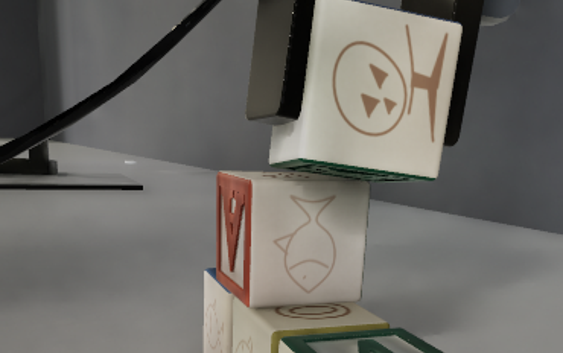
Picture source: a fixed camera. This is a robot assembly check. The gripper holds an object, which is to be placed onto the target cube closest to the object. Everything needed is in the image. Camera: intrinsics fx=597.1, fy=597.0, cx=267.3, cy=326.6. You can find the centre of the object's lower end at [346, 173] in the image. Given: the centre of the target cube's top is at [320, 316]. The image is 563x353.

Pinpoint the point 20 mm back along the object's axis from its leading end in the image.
[360, 78]
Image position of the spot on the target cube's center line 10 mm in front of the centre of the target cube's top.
[323, 274]
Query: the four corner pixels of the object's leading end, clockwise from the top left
[266, 167], [298, 161], [439, 181], [382, 183]
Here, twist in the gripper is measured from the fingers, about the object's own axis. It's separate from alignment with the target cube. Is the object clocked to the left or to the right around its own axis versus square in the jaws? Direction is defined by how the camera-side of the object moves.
Left
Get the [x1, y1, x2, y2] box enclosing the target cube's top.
[249, 303, 393, 331]
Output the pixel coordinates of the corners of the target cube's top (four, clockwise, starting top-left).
[249, 310], [360, 303], [393, 322], [272, 331]
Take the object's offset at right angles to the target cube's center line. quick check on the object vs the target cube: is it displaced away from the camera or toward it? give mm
away from the camera, 2.0 mm
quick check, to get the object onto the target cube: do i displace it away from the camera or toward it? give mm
toward the camera, 2.0 mm
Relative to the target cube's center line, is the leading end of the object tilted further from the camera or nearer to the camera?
Nearer
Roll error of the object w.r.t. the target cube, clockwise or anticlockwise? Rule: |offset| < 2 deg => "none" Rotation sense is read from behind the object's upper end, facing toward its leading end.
Clockwise
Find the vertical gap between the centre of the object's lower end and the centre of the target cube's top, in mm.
32.6
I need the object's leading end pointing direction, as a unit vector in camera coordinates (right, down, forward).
[-0.12, 0.97, 0.19]
